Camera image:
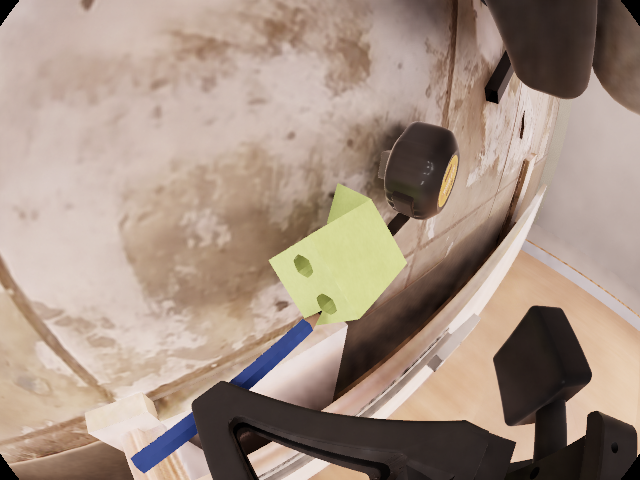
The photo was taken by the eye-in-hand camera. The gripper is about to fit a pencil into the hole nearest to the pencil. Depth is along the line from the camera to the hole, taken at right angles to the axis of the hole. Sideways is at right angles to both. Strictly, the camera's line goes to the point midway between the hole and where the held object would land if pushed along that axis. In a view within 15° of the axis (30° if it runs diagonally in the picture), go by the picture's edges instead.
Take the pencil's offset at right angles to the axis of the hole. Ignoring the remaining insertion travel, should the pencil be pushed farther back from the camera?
No.
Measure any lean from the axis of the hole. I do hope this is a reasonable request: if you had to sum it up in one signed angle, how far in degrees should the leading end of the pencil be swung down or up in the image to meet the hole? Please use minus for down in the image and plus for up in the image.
-1.5°
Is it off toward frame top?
No
